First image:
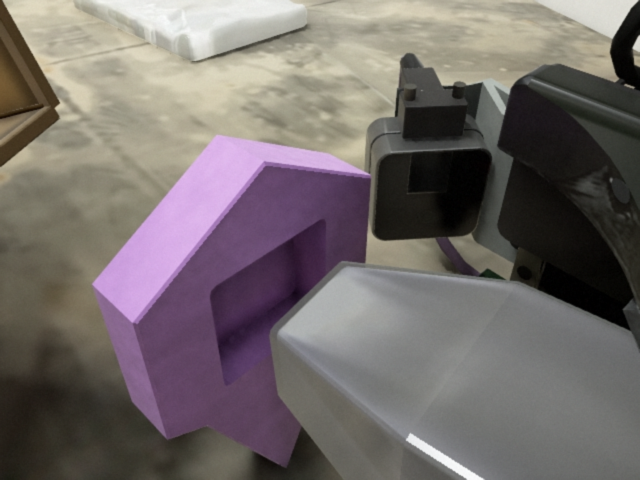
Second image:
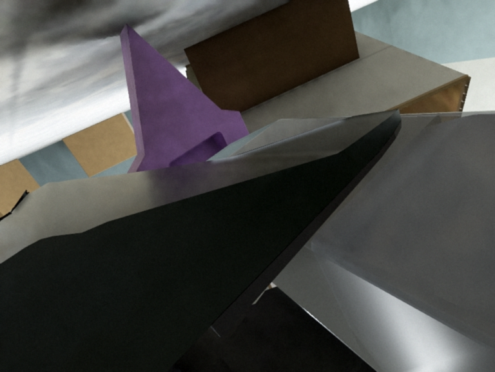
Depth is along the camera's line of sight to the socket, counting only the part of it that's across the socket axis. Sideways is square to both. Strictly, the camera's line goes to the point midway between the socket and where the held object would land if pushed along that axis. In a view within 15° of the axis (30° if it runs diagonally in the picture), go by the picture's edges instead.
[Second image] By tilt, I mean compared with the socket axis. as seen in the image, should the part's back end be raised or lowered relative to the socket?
it should be raised.
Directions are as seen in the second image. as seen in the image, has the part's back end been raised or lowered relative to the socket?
it's been lowered.
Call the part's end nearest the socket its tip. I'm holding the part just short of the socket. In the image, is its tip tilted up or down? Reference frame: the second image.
Up
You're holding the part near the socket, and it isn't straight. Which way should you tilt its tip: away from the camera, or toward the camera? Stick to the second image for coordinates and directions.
toward
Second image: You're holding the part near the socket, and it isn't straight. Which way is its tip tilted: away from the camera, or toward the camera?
away
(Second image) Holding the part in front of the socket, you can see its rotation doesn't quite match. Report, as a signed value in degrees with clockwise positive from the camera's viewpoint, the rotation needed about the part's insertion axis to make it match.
+3 degrees
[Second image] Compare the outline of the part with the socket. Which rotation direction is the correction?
Clockwise
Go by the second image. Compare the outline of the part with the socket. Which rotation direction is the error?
Counterclockwise
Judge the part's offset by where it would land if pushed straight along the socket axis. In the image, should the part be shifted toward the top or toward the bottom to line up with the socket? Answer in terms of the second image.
Toward the top
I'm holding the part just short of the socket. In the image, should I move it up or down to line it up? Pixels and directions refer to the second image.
up
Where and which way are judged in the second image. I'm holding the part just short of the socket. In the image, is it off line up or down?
down
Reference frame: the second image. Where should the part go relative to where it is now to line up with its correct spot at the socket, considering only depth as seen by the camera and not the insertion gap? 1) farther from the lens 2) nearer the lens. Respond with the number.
2
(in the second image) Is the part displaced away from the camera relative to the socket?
Yes
